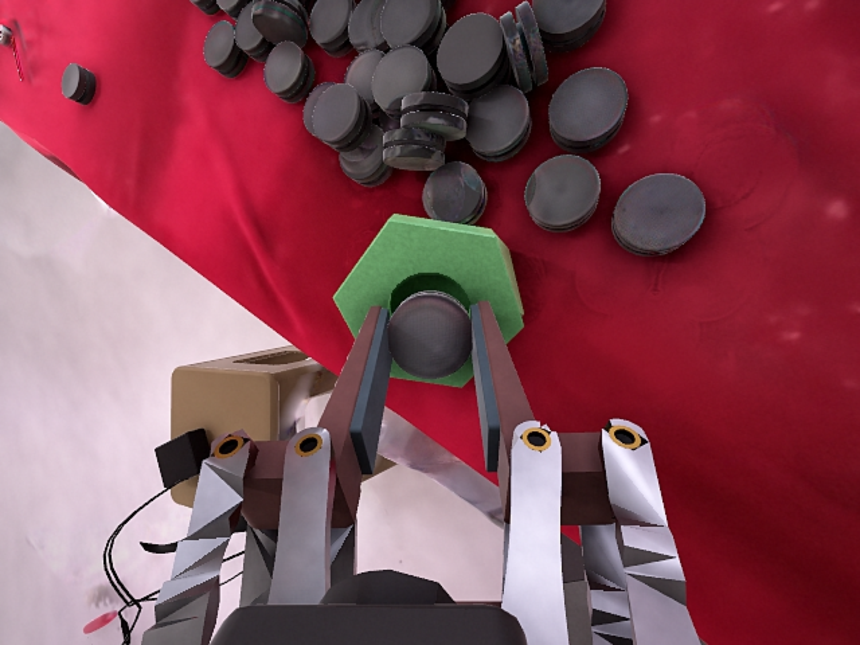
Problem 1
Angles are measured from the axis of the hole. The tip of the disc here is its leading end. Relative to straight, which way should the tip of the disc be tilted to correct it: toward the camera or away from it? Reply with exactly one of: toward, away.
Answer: toward

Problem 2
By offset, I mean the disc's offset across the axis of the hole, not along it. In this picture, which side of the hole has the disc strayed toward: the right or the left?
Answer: It has strayed toward the right.

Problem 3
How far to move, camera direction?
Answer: 5 mm toward the camera.

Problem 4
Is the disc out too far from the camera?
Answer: Yes
